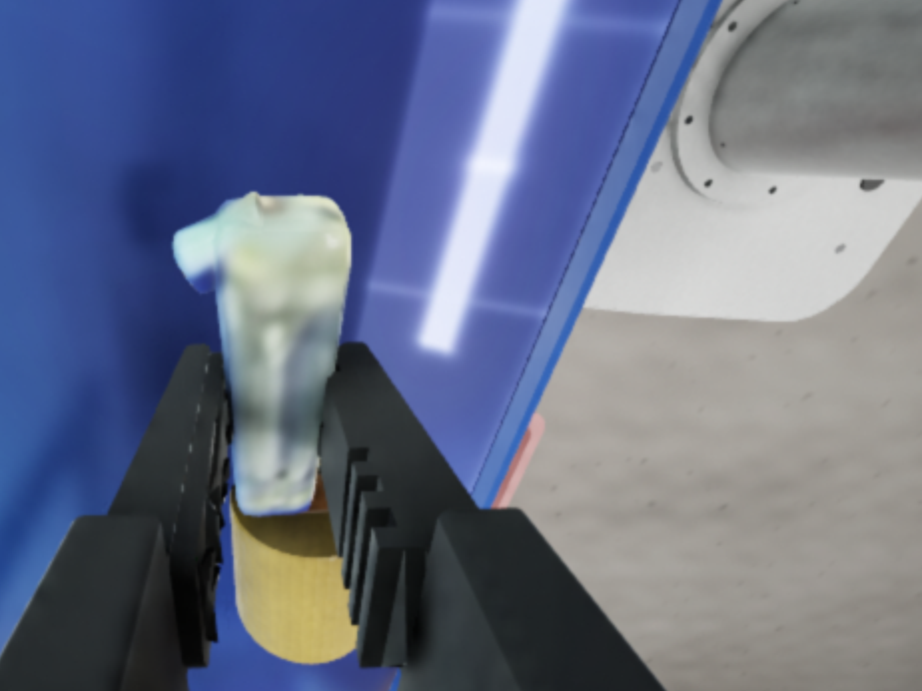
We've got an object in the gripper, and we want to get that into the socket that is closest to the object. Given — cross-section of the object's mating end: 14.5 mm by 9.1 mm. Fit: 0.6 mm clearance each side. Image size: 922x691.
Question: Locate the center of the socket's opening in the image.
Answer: (309, 492)

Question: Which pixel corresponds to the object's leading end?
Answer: (274, 498)

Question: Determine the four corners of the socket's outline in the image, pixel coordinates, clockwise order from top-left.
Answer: (269, 477), (341, 473), (352, 508), (273, 512)

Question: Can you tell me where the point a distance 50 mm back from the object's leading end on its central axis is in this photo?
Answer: (277, 298)

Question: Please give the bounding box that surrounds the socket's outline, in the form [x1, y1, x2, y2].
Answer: [269, 473, 352, 512]

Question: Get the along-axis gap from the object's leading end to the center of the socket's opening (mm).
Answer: 1.1 mm

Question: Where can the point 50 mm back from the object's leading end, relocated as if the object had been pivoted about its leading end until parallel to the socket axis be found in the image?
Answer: (273, 246)

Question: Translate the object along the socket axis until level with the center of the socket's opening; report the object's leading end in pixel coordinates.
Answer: (274, 503)

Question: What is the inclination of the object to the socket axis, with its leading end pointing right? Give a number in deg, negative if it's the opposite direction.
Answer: -1

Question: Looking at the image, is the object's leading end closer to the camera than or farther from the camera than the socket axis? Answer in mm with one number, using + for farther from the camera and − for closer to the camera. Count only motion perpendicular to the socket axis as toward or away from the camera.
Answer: -3.6

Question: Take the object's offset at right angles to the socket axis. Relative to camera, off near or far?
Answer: Near

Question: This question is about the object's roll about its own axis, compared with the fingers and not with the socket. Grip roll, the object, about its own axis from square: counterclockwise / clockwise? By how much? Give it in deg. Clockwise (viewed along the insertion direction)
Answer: counterclockwise, 2 degrees

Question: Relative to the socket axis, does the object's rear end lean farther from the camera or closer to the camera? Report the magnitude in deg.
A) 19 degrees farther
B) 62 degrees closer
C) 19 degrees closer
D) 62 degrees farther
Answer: C

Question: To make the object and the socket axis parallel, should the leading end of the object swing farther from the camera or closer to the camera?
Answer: closer

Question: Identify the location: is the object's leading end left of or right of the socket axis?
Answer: left

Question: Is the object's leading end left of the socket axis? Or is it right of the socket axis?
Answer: left

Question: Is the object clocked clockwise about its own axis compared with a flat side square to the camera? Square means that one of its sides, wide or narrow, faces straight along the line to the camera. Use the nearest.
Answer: no

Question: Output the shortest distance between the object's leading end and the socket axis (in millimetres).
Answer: 8.0 mm
